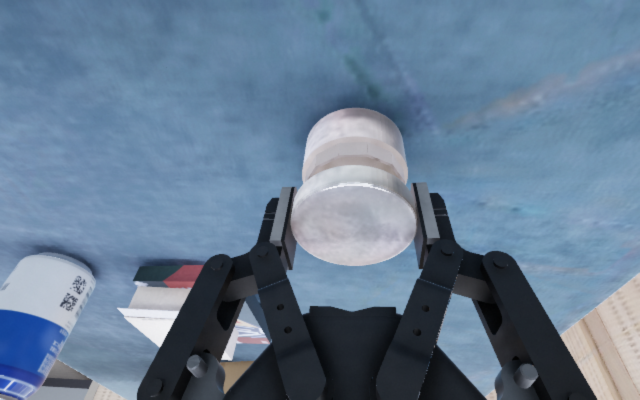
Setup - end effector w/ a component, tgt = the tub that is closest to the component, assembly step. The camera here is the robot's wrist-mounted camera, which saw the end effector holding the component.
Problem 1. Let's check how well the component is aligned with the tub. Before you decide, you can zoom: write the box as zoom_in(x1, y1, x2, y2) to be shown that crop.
zoom_in(260, 120, 450, 310)
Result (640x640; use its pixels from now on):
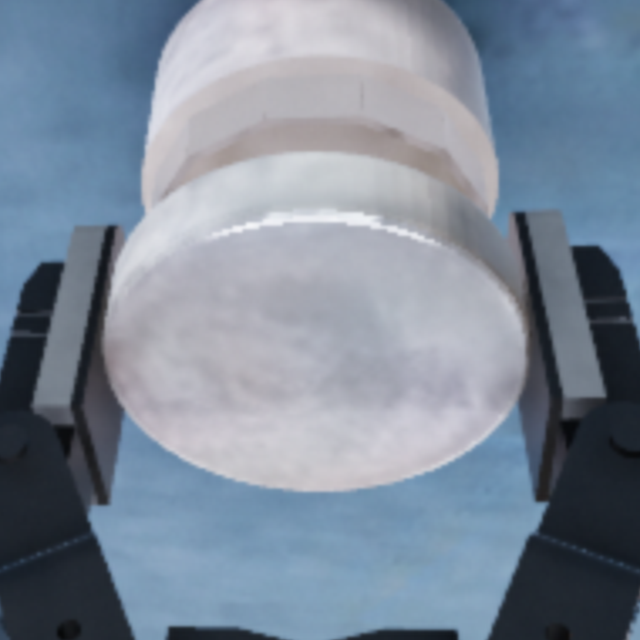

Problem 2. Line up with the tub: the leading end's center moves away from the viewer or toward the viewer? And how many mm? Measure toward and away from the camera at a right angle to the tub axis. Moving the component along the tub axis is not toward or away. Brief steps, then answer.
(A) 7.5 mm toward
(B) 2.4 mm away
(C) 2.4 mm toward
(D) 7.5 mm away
Leading end at (313, 305), tub at (317, 242)
Gap along the axis ≈ 14.6 mm
Pushed straight on, it lands at (313, 232)
Its miss has a component of 10.6 px toward the viewer
Scale that way ≈ 4.49 px/mm
Offset = 10.6 / 4.49 = 2.4 mm
So: B

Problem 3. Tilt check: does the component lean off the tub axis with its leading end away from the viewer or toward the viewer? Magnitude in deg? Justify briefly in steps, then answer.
If it were straight, the component would be seen about 50° from end-on
It's seen about 46° from end-on
Its rear end leans 50 - 46 = 4° toward the viewer, so its leading end points away from the viewer
So: 4° away
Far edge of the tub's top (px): (318, 347)
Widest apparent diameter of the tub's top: 338 px
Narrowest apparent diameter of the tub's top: 230 px
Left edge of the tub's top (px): (149, 243)
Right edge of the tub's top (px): (490, 241)
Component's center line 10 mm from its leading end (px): (313, 357)
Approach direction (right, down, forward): [0.06, -0.74, 0.67]
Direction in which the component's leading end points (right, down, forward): [0.07, -0.70, 0.71]
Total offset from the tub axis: 2.5 mm
